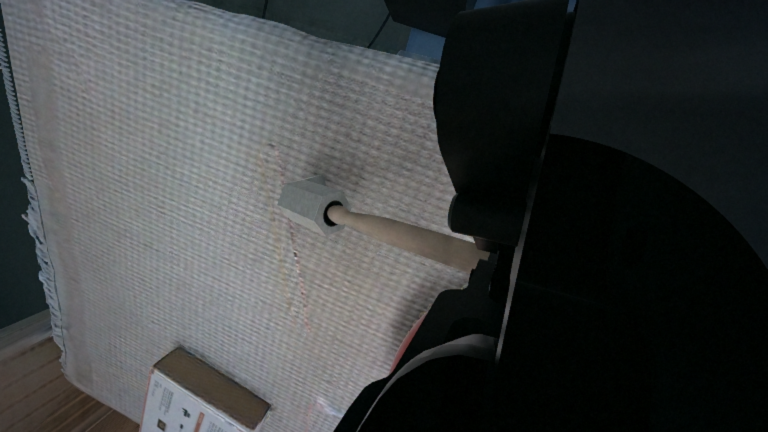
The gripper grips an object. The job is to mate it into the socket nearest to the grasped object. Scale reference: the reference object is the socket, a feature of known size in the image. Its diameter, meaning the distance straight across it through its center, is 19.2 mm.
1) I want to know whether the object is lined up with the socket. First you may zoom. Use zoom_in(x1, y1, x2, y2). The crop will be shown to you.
zoom_in(280, 150, 380, 250)
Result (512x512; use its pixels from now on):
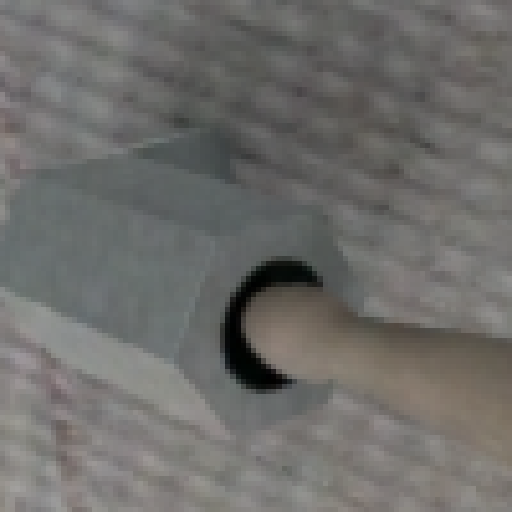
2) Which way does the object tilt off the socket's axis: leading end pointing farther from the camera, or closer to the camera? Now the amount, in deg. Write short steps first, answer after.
Leading end at (255,314)
30 mm back along its center line: (403,363)
If it were straight, that would be at (399,369)
The difference has a component of 1.7 px farther from the camera
At about 5.05 px/mm, that's 1.7 / 5.05 = 0.3 mm
Its rear end leans asin(0.3 / 30) = 1° that way, so its leading end points closer to the camera
Answer: Closer, 1°
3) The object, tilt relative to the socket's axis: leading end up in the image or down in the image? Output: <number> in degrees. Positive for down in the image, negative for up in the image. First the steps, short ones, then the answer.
Leading end at (255,314)
30 mm back along its center line: (403,363)
If it were straight, that would be at (399,369)
The difference has a component of 6.9 px up in the image
At about 7.59 px/mm, that's 6.9 / 7.59 = 0.9 mm
Its rear end leans asin(0.9 / 30) = 2° that way, so its leading end points down in the image
Answer: 2
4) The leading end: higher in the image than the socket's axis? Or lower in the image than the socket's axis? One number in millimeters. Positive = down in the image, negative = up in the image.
-0.4
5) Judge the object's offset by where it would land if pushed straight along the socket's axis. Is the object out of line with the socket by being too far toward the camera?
Yes
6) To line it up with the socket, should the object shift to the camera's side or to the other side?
the other side
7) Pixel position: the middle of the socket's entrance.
(276,326)
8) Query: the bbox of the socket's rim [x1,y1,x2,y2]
[225, 263, 324, 387]
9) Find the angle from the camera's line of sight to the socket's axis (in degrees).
43°
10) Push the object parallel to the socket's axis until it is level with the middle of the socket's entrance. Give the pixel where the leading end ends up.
(251,313)
